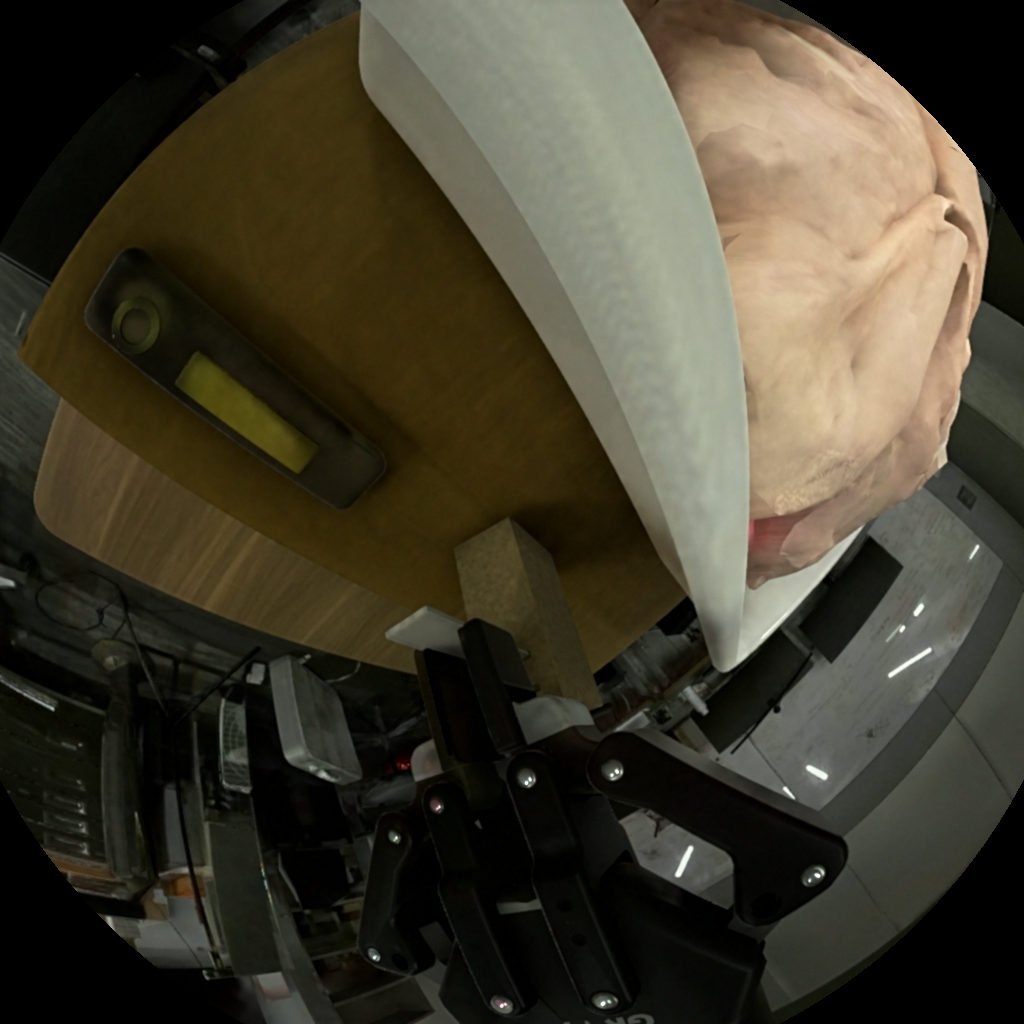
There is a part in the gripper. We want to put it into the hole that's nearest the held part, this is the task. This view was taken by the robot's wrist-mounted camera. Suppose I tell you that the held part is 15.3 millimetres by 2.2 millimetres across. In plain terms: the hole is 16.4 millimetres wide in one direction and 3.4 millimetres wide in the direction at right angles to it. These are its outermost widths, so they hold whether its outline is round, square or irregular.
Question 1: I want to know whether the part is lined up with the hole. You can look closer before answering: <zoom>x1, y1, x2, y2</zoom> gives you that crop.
<zoom>400, 560, 570, 730</zoom>
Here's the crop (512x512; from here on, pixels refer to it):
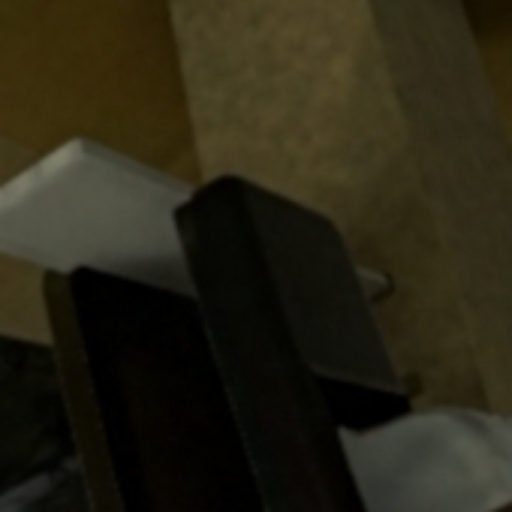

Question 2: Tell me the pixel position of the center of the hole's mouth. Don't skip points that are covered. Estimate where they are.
[335, 306]

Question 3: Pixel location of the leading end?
[347, 304]

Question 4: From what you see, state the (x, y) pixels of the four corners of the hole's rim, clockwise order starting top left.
[277, 317], [390, 270], [397, 295], [283, 341]

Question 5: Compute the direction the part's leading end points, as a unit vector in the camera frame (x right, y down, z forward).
[0.50, 0.46, 0.73]

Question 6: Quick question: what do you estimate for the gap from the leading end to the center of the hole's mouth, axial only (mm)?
2.3 mm

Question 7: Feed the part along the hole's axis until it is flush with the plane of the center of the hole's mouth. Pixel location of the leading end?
[356, 307]

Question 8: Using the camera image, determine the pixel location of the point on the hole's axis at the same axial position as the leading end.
[326, 303]

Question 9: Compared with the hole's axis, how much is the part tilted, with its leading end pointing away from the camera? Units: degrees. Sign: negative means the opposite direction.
0

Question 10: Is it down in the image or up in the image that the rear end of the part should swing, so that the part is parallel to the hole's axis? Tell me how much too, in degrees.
0 deg

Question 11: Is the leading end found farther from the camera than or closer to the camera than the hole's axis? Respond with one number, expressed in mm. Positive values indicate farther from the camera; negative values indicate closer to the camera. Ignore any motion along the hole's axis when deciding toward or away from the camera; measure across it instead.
-2.8

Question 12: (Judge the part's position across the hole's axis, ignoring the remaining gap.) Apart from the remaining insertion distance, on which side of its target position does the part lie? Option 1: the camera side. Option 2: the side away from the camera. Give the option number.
1

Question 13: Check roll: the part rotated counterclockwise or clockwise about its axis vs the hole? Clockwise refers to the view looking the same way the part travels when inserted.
Counterclockwise

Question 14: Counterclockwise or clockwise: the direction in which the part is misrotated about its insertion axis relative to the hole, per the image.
counterclockwise

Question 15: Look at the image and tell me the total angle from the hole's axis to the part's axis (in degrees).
0 deg
